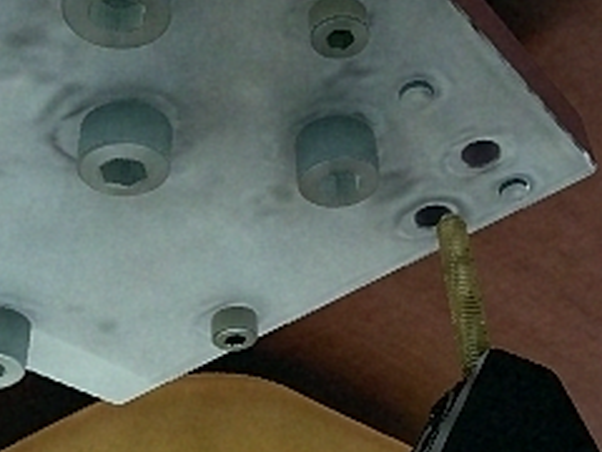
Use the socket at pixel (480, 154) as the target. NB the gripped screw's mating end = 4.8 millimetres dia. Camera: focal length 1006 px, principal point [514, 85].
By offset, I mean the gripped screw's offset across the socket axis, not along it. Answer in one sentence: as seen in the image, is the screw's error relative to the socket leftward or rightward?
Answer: Its error is leftward.
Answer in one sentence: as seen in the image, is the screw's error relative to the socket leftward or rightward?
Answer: Its error is leftward.
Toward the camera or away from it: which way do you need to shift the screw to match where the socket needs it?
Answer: Toward
